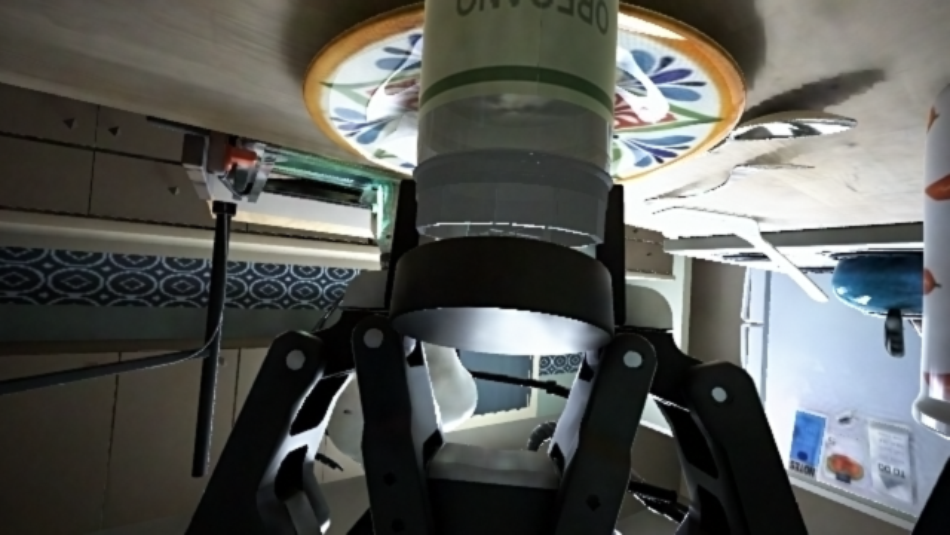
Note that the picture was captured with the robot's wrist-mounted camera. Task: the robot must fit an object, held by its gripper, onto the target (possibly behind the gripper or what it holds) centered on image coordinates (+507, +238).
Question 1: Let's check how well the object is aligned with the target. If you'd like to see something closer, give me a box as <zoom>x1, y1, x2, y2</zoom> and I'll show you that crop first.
<zoom>190, 80, 600, 490</zoom>
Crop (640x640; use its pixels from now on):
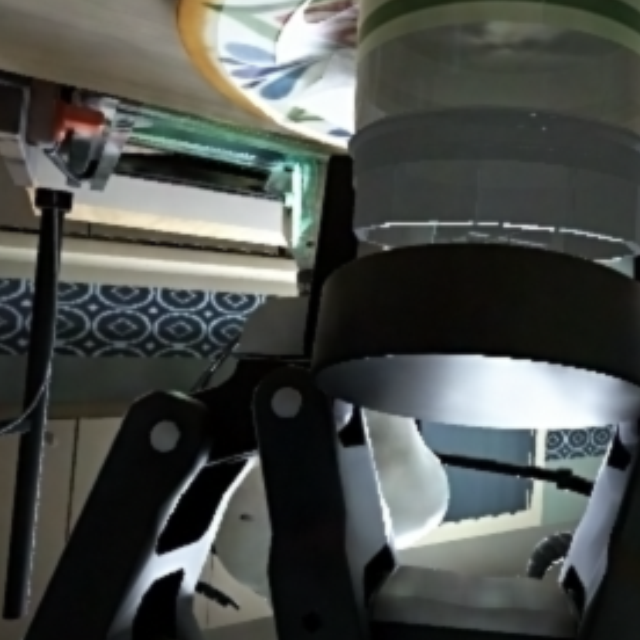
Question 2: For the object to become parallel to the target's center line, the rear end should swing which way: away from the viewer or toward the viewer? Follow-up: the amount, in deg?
away, 20 degrees
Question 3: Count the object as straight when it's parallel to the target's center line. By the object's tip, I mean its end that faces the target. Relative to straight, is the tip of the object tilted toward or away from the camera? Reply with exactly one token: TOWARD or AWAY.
AWAY
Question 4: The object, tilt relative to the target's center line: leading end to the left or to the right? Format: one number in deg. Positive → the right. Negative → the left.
0
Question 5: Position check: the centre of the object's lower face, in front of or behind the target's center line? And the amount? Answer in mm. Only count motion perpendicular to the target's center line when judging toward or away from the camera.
Can't tell exactly from this view: probably between 9.0 mm in front and 4.0 mm behind. A closer look or another angle would help.
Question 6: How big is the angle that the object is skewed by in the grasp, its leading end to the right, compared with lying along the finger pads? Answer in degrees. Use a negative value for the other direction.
0
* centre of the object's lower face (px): [486, 313]
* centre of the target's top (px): [495, 246]
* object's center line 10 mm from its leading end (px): [482, 376]
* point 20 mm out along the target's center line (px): [487, 375]
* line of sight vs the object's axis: 70 degrees
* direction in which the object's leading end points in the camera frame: [0.09, -0.92, 0.37]
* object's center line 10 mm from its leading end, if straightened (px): [482, 377]
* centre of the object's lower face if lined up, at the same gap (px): [491, 313]
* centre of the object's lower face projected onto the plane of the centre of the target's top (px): [490, 246]
